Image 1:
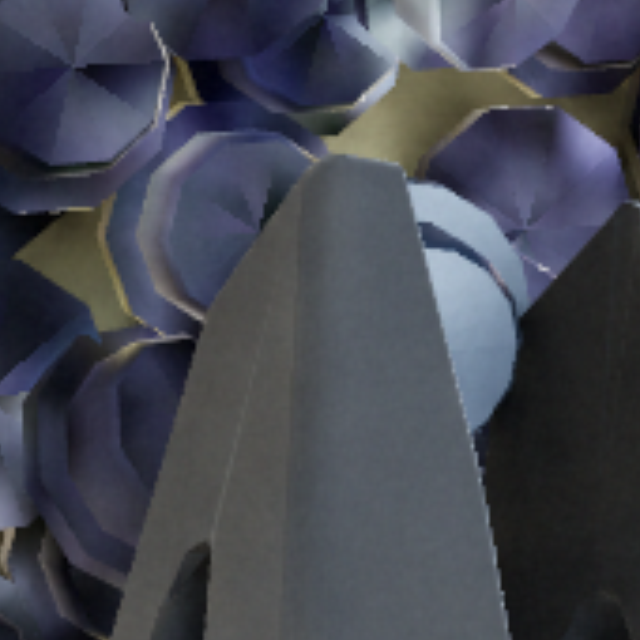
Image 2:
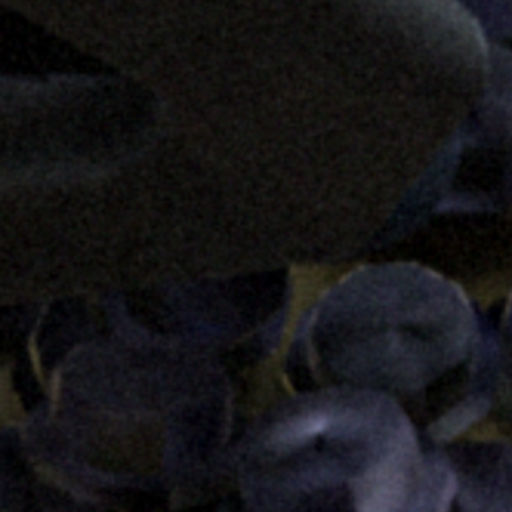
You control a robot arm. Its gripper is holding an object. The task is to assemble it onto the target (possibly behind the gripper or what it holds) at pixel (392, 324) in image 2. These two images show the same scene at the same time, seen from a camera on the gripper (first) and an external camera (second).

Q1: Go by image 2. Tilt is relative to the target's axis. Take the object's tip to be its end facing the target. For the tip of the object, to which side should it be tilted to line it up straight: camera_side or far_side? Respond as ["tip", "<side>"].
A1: ["tip", "far_side"]
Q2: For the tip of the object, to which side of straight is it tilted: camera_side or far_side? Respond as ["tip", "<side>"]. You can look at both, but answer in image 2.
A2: ["tip", "camera_side"]
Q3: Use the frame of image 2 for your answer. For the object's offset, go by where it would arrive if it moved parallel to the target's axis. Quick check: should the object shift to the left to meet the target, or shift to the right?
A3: It should shift to the right.
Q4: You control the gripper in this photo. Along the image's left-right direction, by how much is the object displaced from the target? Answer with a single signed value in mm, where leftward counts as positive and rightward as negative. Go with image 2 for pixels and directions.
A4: +2.7 mm
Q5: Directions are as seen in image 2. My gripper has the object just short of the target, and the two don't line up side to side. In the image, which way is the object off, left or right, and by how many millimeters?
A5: Left, 2.7 mm
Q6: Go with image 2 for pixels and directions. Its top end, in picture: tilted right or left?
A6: left
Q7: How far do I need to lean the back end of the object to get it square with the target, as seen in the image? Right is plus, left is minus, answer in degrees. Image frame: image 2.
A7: 11°
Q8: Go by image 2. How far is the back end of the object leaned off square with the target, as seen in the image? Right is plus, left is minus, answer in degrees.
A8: -11°
